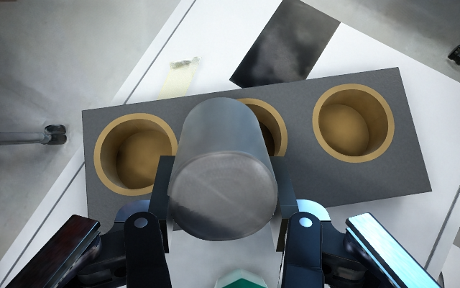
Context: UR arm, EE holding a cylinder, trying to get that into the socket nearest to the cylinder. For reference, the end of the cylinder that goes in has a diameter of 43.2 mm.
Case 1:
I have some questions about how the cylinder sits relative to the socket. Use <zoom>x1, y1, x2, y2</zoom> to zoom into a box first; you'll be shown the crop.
<zoom>80, 0, 340, 260</zoom>
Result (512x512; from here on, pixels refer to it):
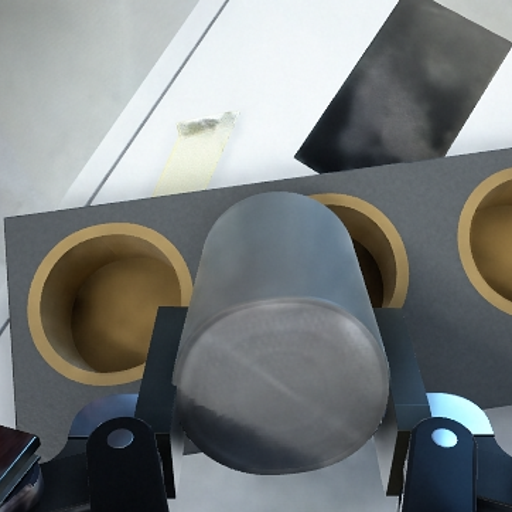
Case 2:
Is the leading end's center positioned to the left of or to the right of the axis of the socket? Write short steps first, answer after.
Leading end at (278, 263), socket at (327, 270)
Gap along the axis ≈ 22.7 mm
Pushed straight in, it lands at (279, 280)
Its miss has a component of 47.2 px to the left
Scale that way ≈ 3.17 px/mm
Offset = 47.2 / 3.17 = 14.9 mm
=> left
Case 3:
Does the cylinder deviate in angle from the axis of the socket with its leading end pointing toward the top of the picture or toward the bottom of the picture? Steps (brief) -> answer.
Leading end at (278, 263)
50 mm back along its center line: (281, 361)
If it were straight, that would be at (274, 205)
The difference has a component of 145.4 px toward the bottom of the picture
At about 4.65 px/mm, that's 145.4 / 4.65 = 31.3 mm
Its upper end leans asin(31.3 / 50) = 39° that way, so its leading end points toward the top of the picture
=> up
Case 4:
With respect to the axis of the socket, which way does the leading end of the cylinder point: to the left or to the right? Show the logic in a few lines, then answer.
Leading end at (278, 263)
50 mm back along its center line: (281, 361)
If it were straight, that would be at (274, 205)
The difference has a component of 6.4 px to the right
At about 4.74 px/mm, that's 6.4 / 4.74 = 1.4 mm
Its upper end leans asin(1.4 / 50) = 2° that way, so its leading end points to the left
=> left
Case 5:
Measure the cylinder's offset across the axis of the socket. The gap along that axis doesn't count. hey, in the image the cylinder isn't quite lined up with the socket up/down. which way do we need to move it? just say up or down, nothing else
up
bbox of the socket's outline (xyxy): [257, 204, 396, 340]
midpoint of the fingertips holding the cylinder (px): (278, 336)
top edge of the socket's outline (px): (326, 203)
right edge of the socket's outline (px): (397, 270)
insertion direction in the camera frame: [-0.01, 0.21, 0.98]
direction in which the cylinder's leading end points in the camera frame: [-0.03, -0.45, 0.89]
